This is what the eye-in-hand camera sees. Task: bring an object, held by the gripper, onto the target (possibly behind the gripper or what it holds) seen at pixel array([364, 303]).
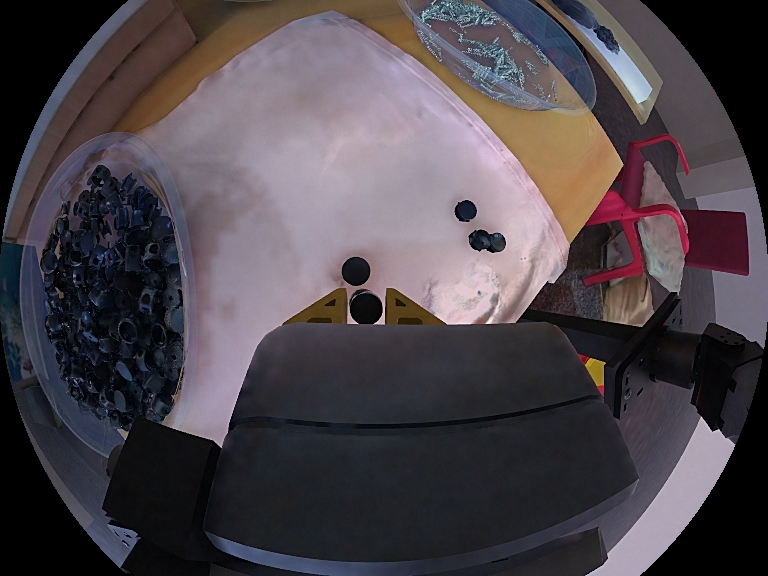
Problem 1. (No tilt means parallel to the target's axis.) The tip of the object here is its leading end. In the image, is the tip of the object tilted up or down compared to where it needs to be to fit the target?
up
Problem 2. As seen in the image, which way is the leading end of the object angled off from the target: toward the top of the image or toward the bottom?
top
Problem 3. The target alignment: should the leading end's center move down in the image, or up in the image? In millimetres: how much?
0 mm
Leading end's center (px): (365, 305)
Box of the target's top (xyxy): [349, 289, 378, 318]
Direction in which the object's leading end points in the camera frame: [-0.08, -0.13, 0.99]
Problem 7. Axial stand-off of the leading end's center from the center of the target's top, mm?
Can't tell exactly from nearly end-on: probably 3 to 18 mm. A look from the side would help.
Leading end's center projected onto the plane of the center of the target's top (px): (364, 304)
